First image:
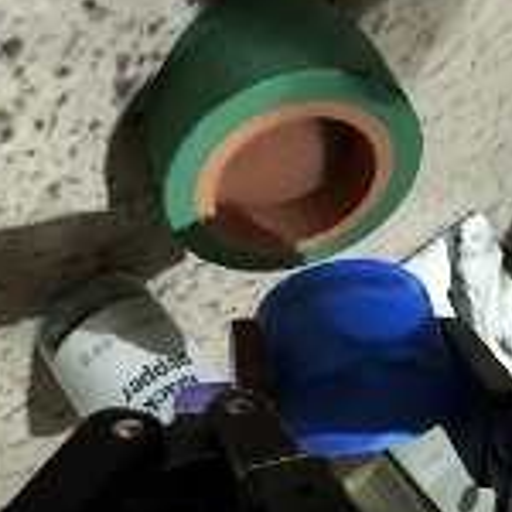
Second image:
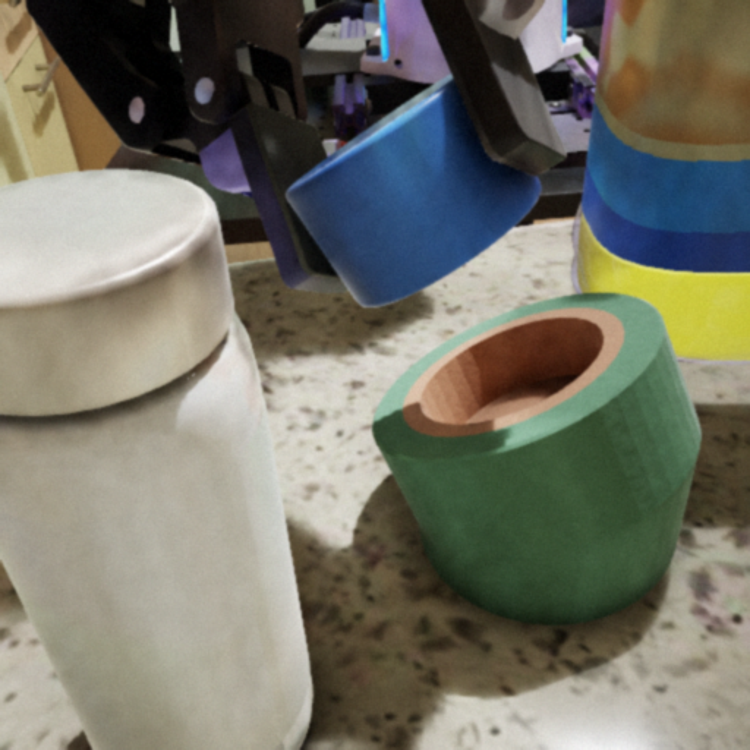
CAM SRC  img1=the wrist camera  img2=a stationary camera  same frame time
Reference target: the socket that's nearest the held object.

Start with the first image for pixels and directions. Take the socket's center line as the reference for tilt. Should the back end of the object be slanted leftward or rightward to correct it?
It should be slanted rightward.

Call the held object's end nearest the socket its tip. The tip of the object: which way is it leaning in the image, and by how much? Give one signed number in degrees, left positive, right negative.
-8°

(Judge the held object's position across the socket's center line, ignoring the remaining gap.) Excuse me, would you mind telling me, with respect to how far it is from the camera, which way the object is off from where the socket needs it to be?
Too far from the camera

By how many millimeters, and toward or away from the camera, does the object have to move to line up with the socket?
10.9 mm toward the camera.

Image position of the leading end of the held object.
(340, 312)

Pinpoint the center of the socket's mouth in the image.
(295, 186)

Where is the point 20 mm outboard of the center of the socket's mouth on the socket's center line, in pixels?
(317, 243)

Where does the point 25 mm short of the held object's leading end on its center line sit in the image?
(358, 407)

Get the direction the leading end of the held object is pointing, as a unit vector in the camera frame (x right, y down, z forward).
[-0.06, -0.78, 0.62]

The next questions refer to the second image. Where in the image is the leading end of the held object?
(449, 247)

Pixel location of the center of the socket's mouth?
(508, 367)

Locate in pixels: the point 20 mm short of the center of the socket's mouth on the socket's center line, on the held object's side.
(473, 288)

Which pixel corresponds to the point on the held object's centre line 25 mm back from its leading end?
(379, 136)

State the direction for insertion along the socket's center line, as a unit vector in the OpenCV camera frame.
[0.43, 0.83, 0.35]

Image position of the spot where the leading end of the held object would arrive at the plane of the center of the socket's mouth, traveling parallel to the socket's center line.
(511, 389)

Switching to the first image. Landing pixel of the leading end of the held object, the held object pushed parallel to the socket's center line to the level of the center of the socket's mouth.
(302, 214)

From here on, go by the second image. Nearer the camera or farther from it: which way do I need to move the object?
Farther from it.

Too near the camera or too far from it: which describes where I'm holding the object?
Too near the camera.
